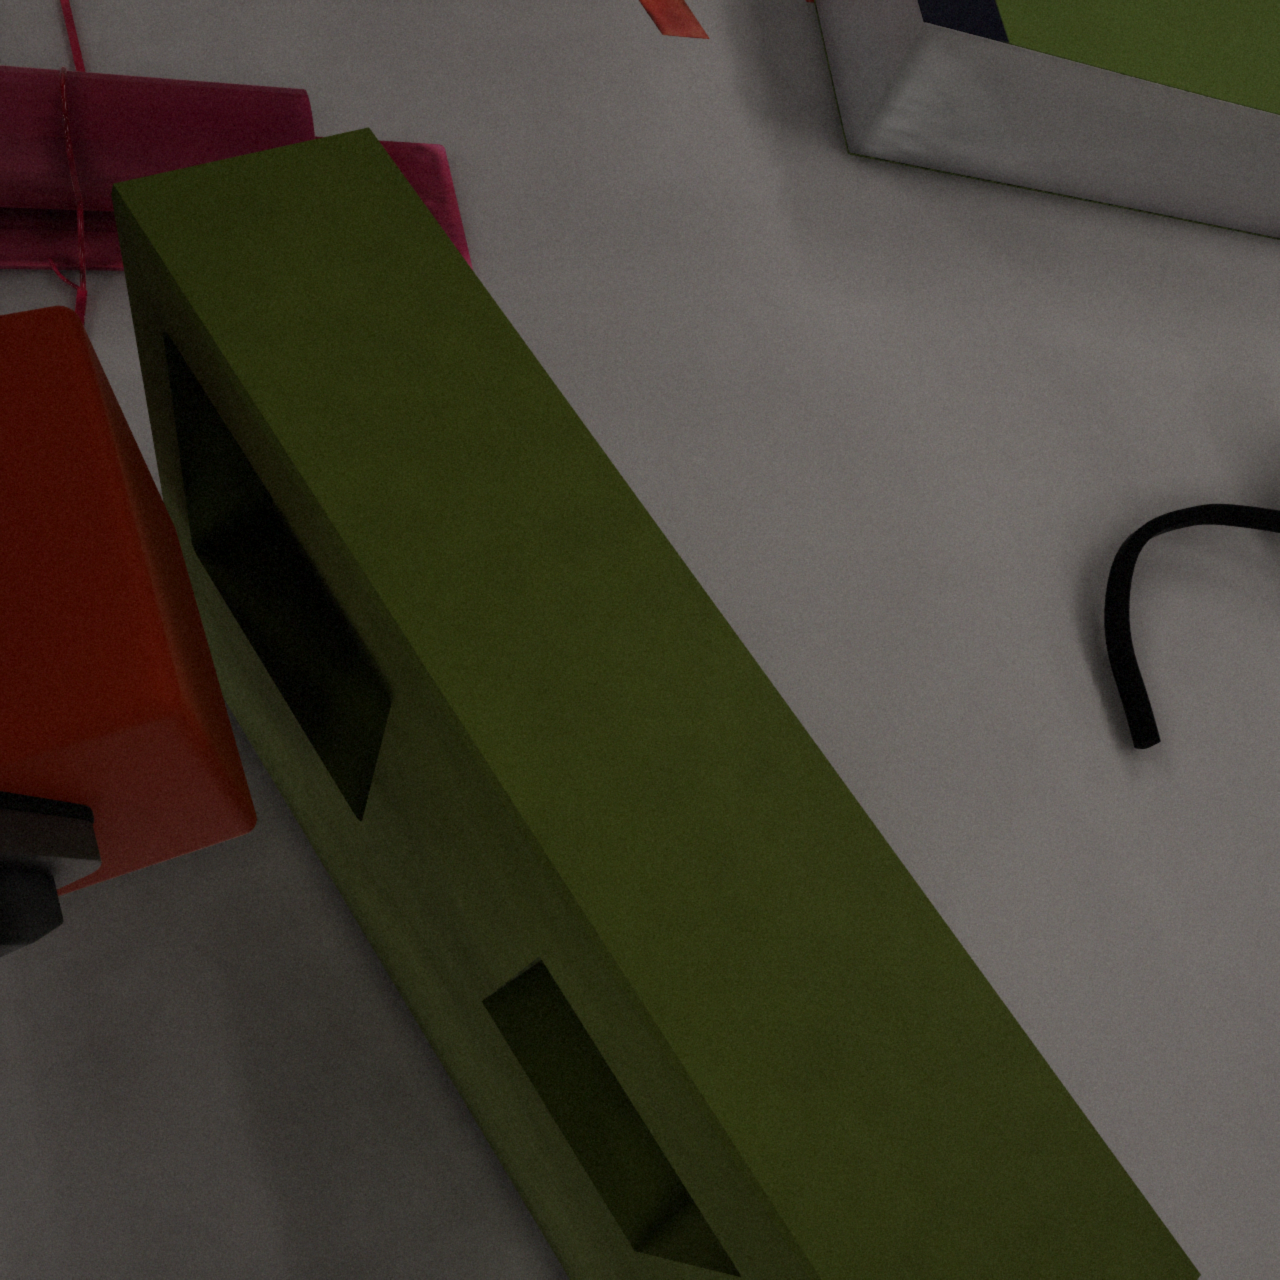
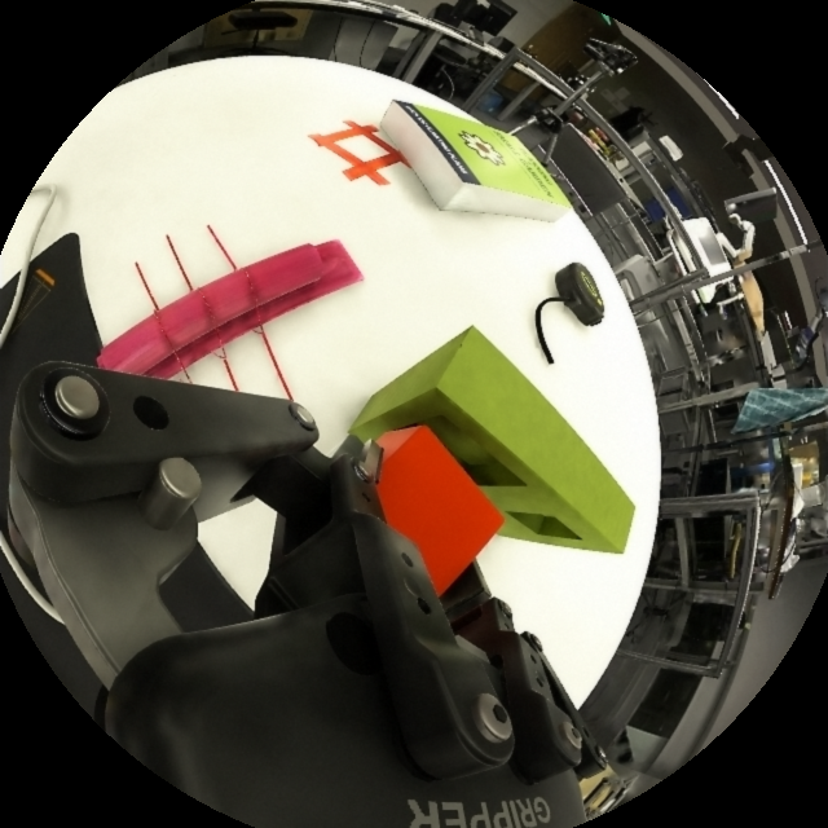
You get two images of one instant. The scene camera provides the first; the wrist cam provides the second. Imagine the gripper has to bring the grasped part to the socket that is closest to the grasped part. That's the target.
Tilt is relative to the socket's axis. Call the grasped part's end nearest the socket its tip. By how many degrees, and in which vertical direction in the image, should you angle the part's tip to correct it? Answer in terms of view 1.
8° up
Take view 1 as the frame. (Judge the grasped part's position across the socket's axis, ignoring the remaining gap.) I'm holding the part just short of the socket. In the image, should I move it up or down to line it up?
down
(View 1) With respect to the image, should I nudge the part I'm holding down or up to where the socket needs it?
down
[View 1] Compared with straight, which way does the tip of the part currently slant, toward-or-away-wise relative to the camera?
Toward the camera
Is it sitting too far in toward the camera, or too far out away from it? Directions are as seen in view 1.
Too far in toward the camera
